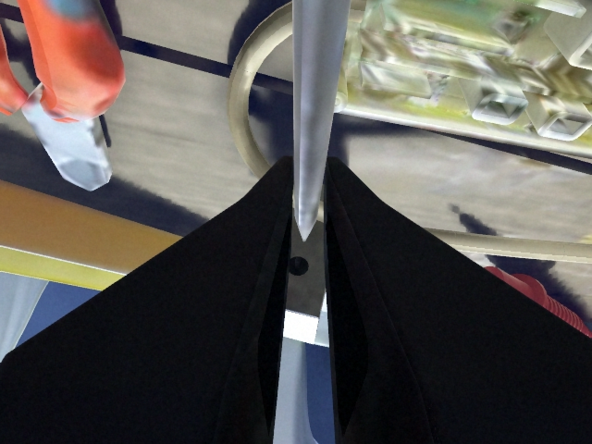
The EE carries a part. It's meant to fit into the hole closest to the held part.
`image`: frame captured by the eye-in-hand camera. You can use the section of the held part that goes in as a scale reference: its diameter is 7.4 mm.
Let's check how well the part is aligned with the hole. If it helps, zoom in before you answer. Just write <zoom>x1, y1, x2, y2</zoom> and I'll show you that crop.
<zoom>230, 180, 370, 320</zoom>
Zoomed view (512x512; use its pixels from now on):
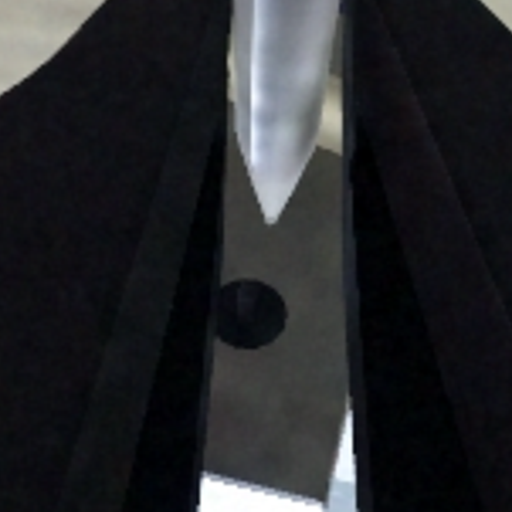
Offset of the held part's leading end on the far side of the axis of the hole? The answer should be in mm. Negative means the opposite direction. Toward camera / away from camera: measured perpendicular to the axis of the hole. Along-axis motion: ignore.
+2.8
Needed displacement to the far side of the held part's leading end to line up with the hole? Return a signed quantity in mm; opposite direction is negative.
-2.8
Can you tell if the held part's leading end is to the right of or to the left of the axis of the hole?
Right
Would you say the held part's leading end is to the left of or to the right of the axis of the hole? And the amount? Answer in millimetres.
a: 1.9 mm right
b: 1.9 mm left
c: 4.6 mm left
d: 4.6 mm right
a
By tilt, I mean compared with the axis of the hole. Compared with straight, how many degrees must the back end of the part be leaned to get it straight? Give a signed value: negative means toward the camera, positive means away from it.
+10°
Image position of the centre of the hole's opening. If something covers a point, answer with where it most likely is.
x=247, y=313
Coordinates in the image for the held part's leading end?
x=271, y=219
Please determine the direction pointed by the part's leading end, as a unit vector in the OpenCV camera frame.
[-0.01, 0.44, 0.90]
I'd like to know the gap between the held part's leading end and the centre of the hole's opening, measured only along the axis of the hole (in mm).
14.7 mm
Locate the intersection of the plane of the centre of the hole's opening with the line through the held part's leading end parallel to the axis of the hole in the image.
x=266, y=292
